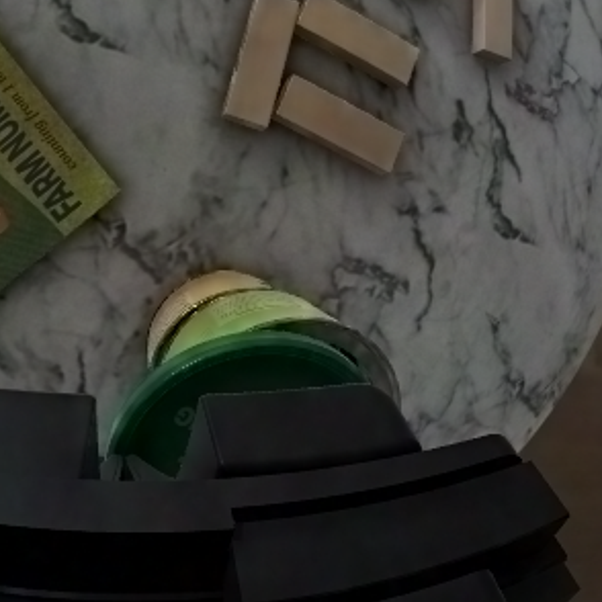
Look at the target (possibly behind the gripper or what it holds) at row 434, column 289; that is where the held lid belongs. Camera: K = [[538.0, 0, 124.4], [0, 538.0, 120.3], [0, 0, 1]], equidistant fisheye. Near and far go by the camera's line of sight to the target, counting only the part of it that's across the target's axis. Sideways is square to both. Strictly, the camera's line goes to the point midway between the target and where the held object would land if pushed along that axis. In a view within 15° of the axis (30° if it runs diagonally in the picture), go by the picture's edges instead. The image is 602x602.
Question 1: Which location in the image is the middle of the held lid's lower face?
[248, 458]
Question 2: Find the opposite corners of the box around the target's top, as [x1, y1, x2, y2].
[166, 317, 399, 533]
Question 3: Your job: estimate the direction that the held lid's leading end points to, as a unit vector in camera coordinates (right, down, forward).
[0.00, 0.09, 1.00]
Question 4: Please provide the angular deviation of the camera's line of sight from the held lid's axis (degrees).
34
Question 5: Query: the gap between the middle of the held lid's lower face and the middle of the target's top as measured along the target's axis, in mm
15
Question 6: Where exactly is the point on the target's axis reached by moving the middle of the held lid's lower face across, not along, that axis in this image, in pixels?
[301, 453]
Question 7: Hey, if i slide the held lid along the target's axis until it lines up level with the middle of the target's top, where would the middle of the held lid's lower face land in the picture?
[239, 439]
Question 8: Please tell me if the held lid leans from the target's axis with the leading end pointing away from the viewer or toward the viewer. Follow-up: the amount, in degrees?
3° toward
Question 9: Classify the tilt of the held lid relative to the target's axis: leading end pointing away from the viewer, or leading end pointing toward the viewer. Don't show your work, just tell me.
Toward
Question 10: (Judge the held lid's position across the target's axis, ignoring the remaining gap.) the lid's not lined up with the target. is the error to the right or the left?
to the left
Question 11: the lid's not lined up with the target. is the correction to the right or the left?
to the right
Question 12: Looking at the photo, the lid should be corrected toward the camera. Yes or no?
No
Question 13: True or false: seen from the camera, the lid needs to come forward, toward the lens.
False
